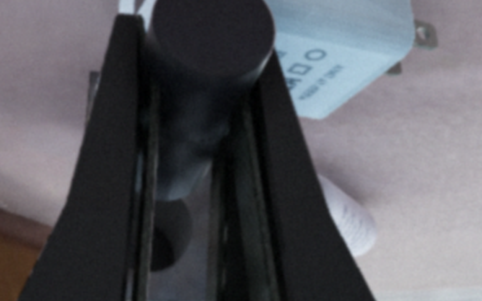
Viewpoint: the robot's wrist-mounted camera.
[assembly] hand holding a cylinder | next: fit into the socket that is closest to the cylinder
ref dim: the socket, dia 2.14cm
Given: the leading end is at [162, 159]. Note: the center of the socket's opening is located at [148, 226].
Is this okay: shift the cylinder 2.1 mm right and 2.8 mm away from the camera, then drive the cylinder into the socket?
Not yet. That move goes the wrong way. Shift the cylinder 2.1 mm right and 2.8 mm toward the camera. Then guide it straight in.
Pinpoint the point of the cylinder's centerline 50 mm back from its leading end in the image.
[214, 24]
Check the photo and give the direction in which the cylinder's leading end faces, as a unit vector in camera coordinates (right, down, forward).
[-0.19, 0.49, 0.85]
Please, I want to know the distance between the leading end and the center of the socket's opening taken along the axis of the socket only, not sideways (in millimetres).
34.7 mm
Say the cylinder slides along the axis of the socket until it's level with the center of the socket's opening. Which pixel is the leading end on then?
[143, 212]
